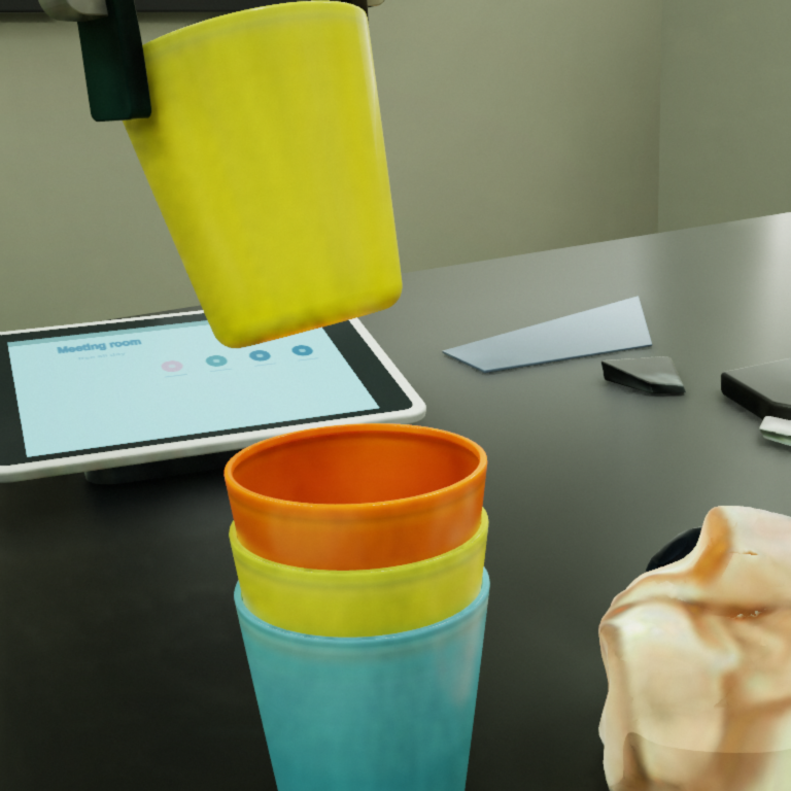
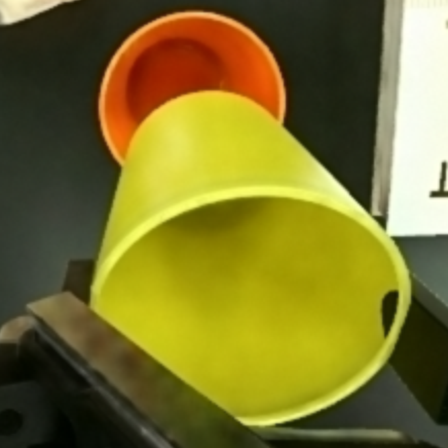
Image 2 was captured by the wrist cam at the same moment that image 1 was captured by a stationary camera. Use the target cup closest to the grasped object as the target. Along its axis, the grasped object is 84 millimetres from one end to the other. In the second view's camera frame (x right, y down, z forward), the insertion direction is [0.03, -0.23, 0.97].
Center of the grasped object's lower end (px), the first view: (313, 328)
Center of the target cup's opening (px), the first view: (355, 460)
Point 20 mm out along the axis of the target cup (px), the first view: (352, 395)
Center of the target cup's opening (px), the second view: (191, 107)
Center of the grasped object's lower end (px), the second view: (204, 159)
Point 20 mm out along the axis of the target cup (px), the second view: (196, 113)
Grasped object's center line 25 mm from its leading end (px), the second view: (213, 195)
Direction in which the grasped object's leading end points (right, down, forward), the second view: [0.02, -0.50, 0.86]
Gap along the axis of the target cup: 38.3 mm
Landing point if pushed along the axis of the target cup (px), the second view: (193, 141)
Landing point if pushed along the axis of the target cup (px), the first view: (320, 452)

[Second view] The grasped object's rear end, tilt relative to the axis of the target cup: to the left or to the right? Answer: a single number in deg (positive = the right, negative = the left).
1

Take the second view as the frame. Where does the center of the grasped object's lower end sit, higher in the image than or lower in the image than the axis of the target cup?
Lower

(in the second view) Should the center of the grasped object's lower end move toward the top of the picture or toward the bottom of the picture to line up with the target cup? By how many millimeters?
14.3 mm up

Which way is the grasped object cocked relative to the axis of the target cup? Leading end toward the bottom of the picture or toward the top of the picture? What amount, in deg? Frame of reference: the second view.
17° up

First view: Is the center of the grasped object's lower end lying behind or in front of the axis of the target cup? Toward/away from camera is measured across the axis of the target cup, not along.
Behind

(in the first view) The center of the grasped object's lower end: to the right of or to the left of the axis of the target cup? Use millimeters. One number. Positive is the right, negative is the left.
-10.4

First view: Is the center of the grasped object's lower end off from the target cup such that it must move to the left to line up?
No
